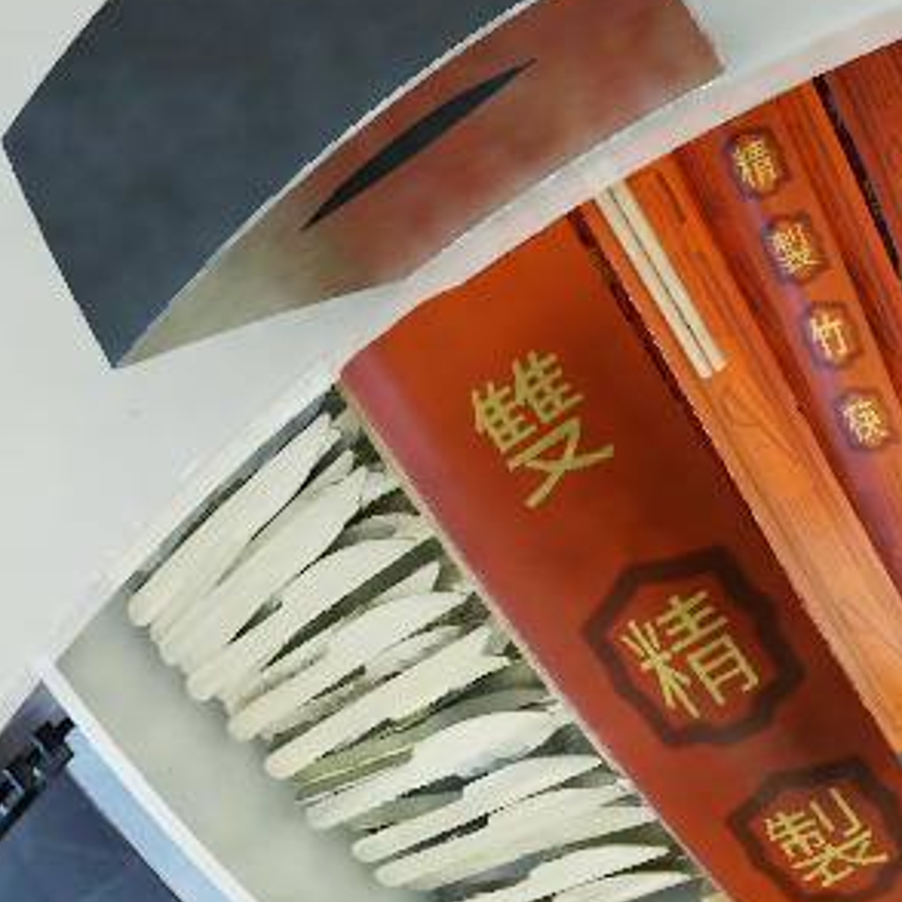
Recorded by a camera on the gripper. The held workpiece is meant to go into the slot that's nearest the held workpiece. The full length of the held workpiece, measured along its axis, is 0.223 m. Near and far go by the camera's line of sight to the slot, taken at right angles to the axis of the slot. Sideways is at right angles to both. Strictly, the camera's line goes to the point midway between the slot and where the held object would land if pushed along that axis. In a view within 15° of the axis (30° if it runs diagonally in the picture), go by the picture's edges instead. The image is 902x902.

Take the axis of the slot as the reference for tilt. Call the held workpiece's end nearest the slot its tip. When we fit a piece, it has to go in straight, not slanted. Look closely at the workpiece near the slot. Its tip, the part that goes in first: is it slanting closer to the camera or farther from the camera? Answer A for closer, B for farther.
B

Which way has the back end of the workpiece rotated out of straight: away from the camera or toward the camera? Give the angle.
Toward the camera, 3°

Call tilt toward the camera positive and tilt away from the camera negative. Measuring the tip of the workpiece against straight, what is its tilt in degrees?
-3°

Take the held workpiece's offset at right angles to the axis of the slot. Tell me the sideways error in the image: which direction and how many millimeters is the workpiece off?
Left, 5 mm

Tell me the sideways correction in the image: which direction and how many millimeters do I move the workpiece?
Right, 5 mm

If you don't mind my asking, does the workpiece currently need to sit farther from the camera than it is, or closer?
farther
